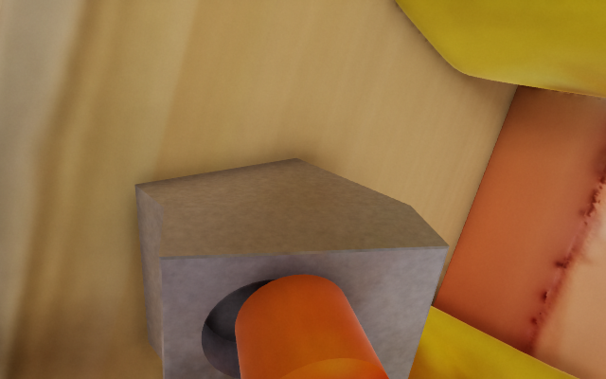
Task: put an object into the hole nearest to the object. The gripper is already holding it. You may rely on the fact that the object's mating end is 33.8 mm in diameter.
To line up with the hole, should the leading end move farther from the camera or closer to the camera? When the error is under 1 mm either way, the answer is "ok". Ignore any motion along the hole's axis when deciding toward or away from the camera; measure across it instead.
farther
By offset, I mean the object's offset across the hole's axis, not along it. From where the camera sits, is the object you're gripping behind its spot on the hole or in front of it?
In front
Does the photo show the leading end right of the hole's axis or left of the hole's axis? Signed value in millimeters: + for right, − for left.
7.8
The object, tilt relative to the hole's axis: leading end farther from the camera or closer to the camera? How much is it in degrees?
0 degrees
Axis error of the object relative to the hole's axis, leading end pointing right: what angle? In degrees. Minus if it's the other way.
0
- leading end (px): (293, 321)
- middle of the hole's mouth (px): (267, 332)
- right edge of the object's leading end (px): (348, 304)
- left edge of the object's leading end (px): (236, 338)
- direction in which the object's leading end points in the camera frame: [-0.23, -0.44, 0.87]
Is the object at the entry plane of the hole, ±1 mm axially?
yes
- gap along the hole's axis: 0.3 mm
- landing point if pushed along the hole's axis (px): (293, 320)
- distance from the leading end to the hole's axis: 8.0 mm
